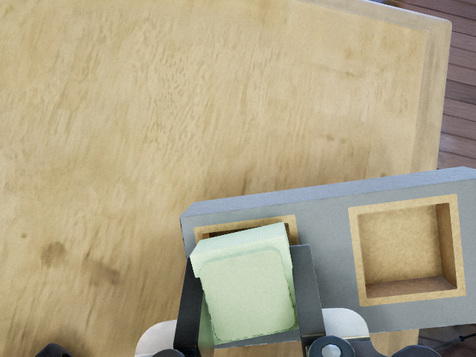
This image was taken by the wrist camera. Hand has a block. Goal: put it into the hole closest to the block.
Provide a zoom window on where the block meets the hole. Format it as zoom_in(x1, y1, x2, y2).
zoom_in(170, 167, 360, 357)
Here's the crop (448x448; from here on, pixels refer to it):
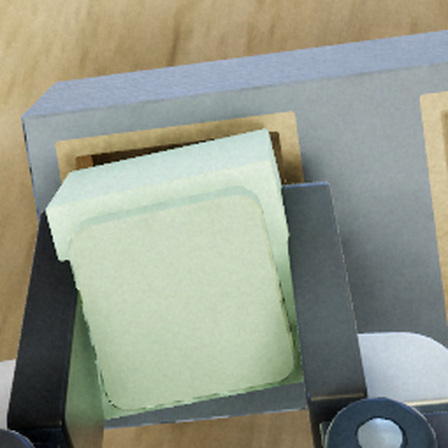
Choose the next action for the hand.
Twist the block 5 deg clockwise, as seen from its back end. Then guide it straight in.
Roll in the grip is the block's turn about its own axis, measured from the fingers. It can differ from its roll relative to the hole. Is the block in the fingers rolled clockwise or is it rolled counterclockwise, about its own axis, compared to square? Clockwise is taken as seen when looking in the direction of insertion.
Counterclockwise
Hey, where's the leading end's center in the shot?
(191, 246)
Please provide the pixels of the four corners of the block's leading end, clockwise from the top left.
(68, 172), (267, 127), (314, 321), (117, 360)
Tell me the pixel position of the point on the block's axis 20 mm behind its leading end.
(183, 295)
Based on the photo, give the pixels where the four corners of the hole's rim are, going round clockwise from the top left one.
(74, 156), (279, 130), (306, 327), (105, 349)
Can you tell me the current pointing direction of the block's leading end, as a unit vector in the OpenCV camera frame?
[0.08, -0.12, 0.99]
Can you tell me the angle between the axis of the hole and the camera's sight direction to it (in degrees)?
19 deg
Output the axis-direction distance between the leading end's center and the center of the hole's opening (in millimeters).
3 mm
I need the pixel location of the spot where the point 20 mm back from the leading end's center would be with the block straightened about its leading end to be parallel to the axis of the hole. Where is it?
(183, 296)
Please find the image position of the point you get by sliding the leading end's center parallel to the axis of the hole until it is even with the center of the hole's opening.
(192, 240)
